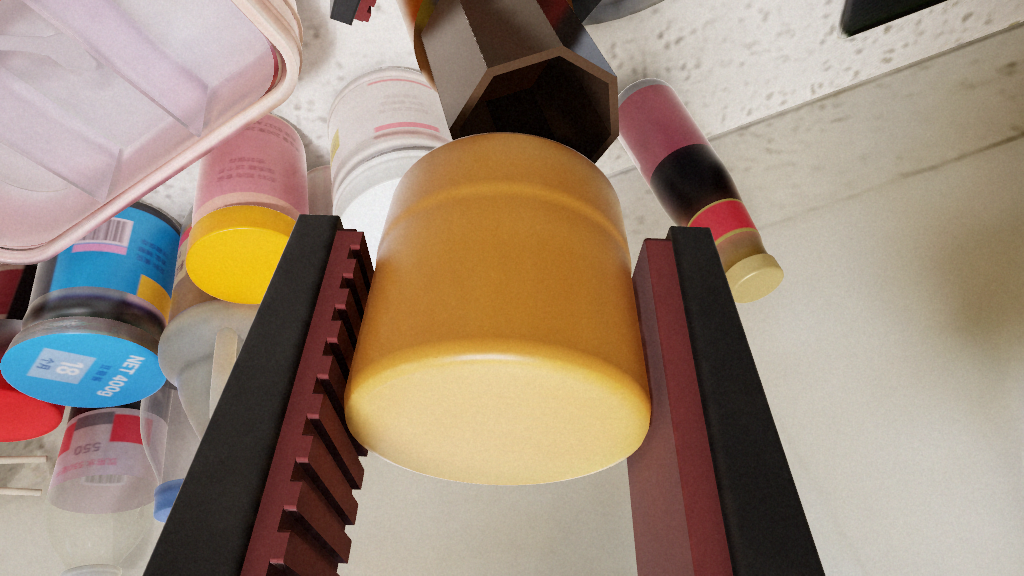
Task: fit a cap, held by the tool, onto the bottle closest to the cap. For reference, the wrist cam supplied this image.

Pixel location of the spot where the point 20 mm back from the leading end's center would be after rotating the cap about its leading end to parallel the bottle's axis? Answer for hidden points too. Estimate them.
(543, 338)
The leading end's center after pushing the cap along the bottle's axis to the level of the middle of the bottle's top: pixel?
(484, 160)
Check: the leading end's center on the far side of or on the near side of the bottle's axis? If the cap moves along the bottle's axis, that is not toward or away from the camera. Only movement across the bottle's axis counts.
far side
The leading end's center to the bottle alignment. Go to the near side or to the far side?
near side
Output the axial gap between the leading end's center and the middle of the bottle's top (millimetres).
14.8 mm
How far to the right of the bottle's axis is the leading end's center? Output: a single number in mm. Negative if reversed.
-9.5
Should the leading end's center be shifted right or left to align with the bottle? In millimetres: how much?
right, 9.5 mm
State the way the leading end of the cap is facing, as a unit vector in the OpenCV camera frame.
[0.02, -0.78, 0.62]
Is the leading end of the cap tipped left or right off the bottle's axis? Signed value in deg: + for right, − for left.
15
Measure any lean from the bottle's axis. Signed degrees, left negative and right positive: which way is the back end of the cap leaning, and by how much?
-15°
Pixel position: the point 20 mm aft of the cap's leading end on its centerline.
(500, 342)
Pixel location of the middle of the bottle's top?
(538, 133)
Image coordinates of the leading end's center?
(506, 225)
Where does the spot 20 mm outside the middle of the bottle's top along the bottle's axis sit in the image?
(577, 221)
